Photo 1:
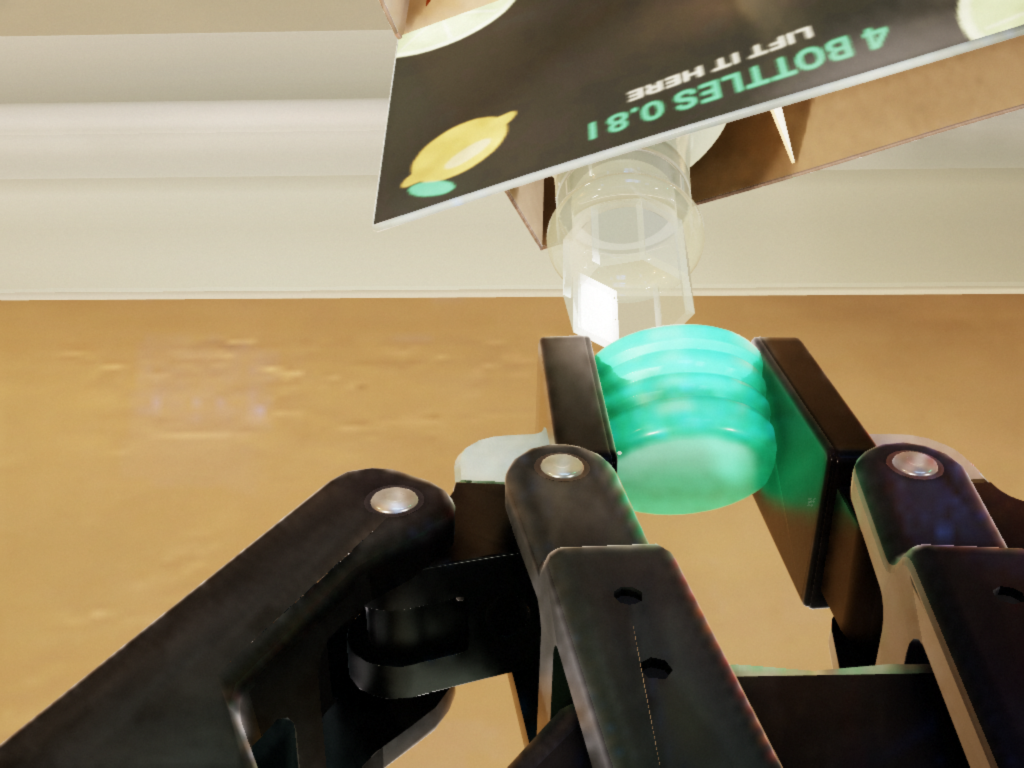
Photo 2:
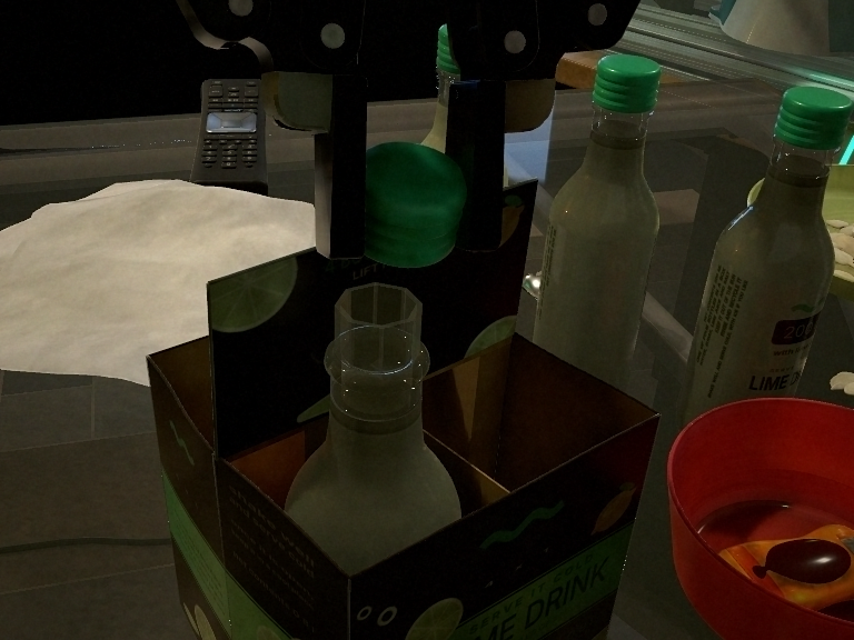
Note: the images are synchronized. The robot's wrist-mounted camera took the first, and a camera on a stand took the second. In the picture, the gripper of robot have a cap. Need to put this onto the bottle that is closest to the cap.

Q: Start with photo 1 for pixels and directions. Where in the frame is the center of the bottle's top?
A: x=629, y=304
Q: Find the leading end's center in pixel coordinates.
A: x=671, y=372
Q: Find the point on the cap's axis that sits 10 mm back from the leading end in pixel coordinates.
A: x=679, y=433
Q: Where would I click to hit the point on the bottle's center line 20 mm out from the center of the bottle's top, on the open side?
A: x=634, y=397
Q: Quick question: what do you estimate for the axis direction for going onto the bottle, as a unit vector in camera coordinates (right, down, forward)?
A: [0.03, -0.71, 0.70]
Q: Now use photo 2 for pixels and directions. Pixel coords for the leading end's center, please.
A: x=399, y=232
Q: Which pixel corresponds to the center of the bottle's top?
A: x=378, y=304
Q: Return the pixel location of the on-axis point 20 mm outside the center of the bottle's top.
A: x=380, y=228
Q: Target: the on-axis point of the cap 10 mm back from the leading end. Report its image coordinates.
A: x=406, y=197
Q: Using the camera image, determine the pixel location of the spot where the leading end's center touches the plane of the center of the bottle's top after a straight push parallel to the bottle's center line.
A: x=397, y=296
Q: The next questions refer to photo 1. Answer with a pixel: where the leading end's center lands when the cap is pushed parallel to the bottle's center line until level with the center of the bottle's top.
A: x=664, y=292
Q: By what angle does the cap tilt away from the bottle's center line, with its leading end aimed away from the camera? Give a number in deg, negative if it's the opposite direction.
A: -13
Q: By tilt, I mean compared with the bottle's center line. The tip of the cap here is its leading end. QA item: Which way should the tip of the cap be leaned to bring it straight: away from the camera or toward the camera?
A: The tip should be leaned 13° away from the camera.
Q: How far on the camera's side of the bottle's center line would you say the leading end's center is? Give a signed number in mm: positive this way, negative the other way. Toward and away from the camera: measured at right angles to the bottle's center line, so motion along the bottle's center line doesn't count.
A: 1.8
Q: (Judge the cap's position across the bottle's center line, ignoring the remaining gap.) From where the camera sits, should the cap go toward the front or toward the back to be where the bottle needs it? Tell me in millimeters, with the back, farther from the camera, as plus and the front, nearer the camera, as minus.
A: +1.8 mm
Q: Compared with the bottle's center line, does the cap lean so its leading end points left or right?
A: left
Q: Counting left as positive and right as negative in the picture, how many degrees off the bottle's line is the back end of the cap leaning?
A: -2°
